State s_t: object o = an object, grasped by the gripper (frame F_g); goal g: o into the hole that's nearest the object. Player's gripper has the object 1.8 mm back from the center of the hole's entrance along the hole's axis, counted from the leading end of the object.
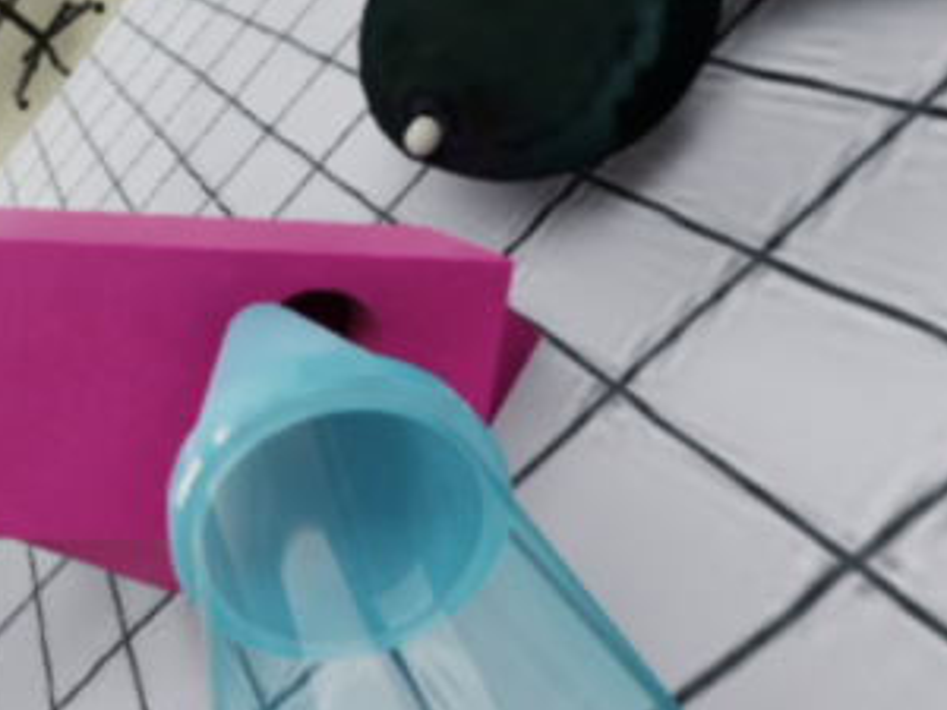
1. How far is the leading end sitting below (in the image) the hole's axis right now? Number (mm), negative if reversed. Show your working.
Leading end at [262, 335], hole at [317, 353]
Gap along the axis ≈ 1.8 mm
Pushed straight in, it lands at [260, 331]
Its miss has a component of 22.6 px toward the top of the picture
Scale that way ≈ 6.03 px/mm
Offset = 22.6 / 6.03 = 3.7 mm
Final answer: -3.7
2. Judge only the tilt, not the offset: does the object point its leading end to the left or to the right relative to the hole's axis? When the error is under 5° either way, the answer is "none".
none
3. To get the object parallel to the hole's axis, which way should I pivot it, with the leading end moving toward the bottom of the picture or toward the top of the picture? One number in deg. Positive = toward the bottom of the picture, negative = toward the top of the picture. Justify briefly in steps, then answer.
Leading end at [262, 335]
50 mm back along its center line: [356, 564]
If it were straight, that would be at [355, 508]
The difference has a component of 57.9 px toward the bottom of the picture
At about 10.19 px/mm, that's 57.9 / 10.19 = 5.7 mm
Its tail end leans asin(5.7 / 50) = 7° that way, so its leading end points toward the top of the picture
Final answer: +7
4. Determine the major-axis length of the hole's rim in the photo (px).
133 px
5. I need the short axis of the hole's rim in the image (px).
122 px
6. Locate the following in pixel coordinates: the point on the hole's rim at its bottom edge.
[314, 414]
